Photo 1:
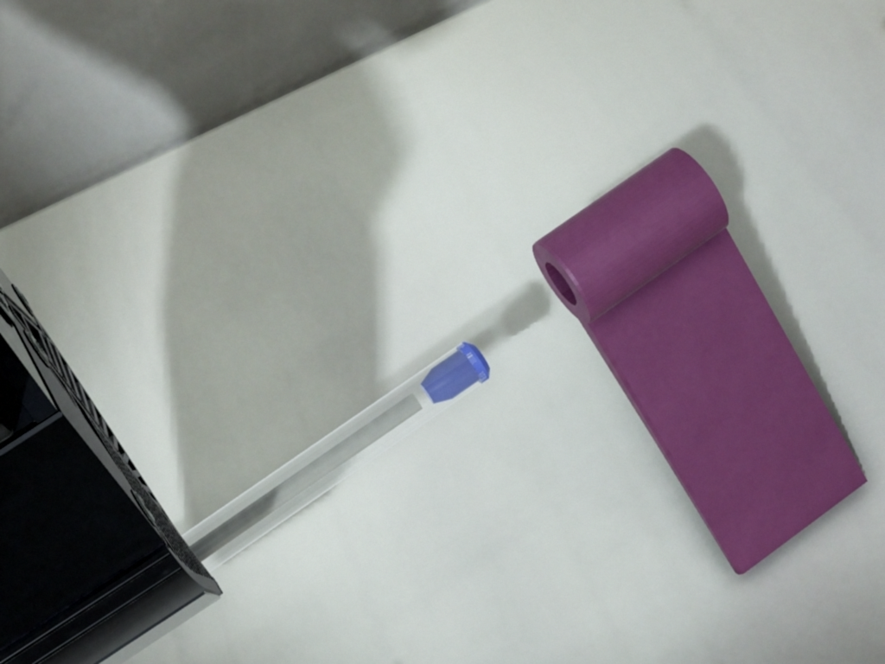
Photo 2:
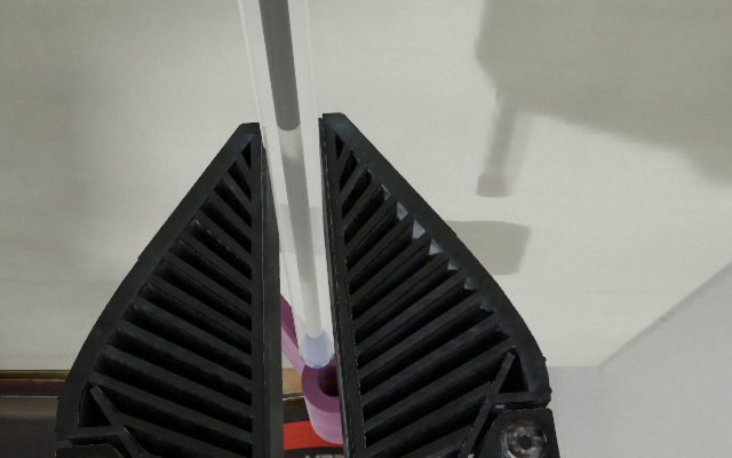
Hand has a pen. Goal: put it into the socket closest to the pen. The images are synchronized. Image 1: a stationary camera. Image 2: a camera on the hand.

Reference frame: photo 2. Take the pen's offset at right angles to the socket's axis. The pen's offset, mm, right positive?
-3.1 mm
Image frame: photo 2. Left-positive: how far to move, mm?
-3.1 mm
